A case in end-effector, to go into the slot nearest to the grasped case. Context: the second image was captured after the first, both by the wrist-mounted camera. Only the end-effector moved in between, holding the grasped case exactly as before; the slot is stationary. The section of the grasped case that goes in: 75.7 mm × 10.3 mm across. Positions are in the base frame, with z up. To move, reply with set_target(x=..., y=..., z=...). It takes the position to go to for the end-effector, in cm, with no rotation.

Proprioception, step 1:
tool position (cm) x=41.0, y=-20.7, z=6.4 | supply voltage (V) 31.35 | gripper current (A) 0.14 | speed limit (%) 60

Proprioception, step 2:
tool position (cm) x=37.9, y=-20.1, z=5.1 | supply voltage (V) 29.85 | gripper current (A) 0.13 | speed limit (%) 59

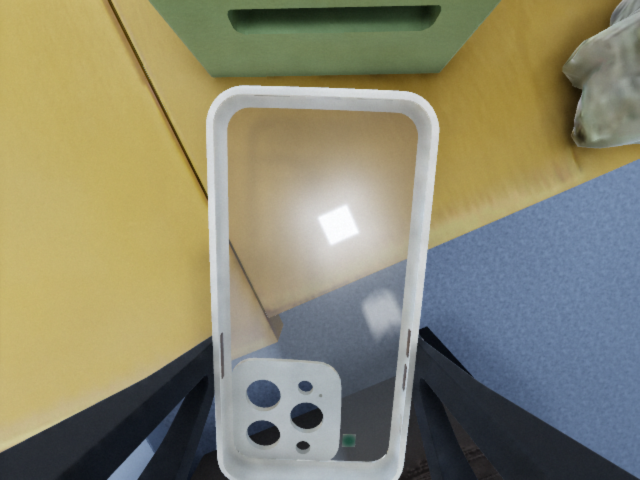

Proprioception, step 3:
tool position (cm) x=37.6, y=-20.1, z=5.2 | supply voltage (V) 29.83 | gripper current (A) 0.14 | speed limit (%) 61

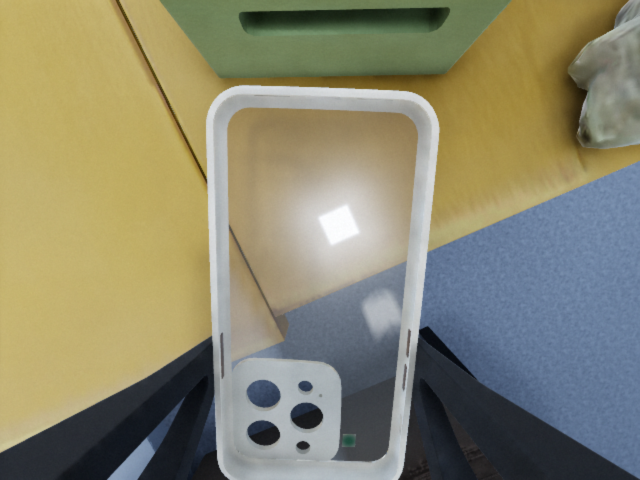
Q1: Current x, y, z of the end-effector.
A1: x=37.6, y=-20.1, z=5.2

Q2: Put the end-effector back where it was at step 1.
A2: set_target(x=41.0, y=-20.7, z=6.4)
